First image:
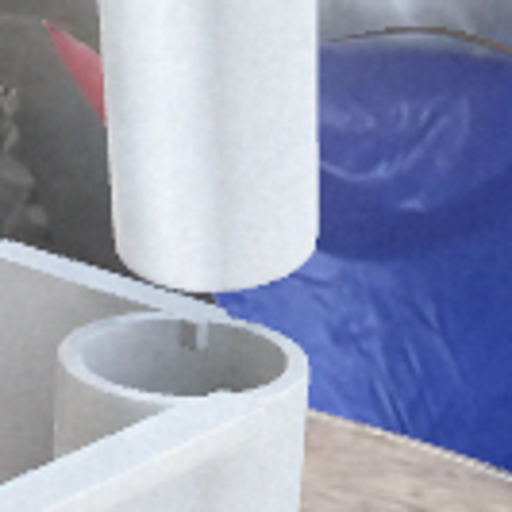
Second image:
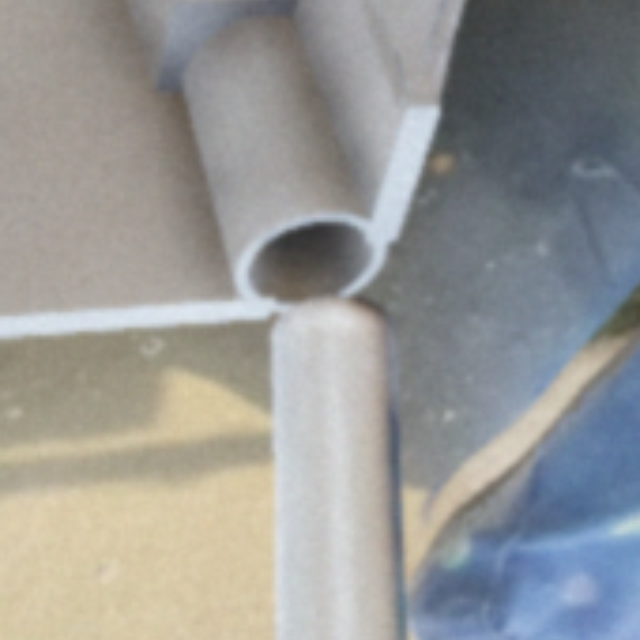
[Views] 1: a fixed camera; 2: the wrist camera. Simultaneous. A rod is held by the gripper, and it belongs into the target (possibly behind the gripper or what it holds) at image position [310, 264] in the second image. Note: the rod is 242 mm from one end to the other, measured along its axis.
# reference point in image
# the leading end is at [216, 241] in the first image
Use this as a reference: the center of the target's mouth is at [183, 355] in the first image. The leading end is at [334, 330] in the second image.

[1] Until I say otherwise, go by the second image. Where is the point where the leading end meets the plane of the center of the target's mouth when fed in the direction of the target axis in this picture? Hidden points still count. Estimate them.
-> [317, 271]
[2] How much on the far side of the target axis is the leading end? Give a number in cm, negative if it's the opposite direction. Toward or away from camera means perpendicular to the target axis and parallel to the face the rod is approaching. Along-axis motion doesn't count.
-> 0.2
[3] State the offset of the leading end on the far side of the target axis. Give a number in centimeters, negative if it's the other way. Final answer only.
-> 0.2
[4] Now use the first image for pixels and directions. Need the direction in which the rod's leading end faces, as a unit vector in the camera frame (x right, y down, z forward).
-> [0.03, 0.74, 0.67]
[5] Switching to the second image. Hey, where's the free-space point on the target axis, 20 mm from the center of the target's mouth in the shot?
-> [349, 403]
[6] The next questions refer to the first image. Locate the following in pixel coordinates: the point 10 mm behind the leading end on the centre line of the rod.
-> [211, 109]
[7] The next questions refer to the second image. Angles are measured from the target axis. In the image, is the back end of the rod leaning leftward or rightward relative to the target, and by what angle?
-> Leftward, 11.6°
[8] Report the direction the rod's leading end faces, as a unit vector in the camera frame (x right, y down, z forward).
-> [0.00, -0.90, 0.43]
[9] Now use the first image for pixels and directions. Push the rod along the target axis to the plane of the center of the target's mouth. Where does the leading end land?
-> [209, 356]
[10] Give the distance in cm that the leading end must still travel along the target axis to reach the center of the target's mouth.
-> 0.9 cm
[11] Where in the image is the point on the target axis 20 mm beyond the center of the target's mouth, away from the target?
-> [197, 77]
